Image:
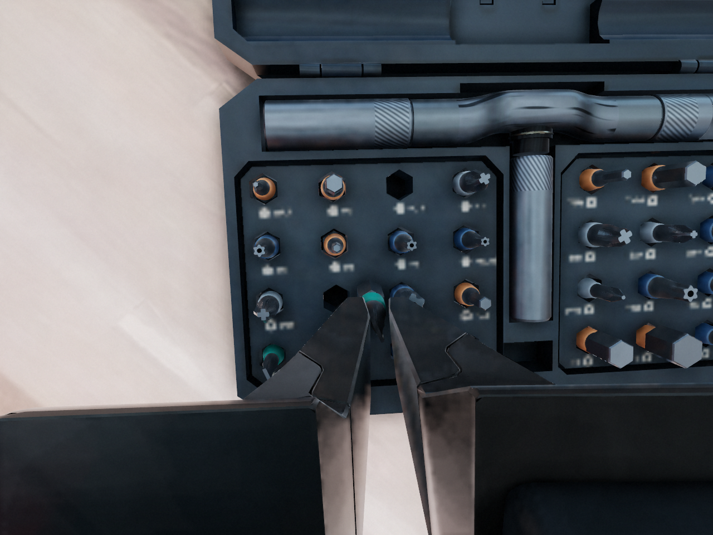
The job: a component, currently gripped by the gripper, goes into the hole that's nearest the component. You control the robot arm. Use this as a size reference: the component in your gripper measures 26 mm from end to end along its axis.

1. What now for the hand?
Tilt the component's tail end 10 deg toward the top of the picture, pivoting on its leading end. Shift the component 8.6 mm to the left and 2.3 mm toward the bottom of the picture. Then slide it straight in.

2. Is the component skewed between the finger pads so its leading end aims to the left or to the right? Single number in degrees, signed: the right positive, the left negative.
-1

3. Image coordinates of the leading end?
(368, 291)

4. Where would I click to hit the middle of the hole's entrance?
(336, 299)

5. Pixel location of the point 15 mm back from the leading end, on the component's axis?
(373, 312)

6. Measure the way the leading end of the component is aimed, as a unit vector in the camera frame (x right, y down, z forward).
[-0.05, -0.27, 0.96]

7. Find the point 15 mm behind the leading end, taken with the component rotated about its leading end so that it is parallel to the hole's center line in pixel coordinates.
(375, 301)

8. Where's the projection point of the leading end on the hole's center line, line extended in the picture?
(336, 300)

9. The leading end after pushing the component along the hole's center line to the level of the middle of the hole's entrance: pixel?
(368, 290)

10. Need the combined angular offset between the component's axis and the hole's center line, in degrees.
10 deg
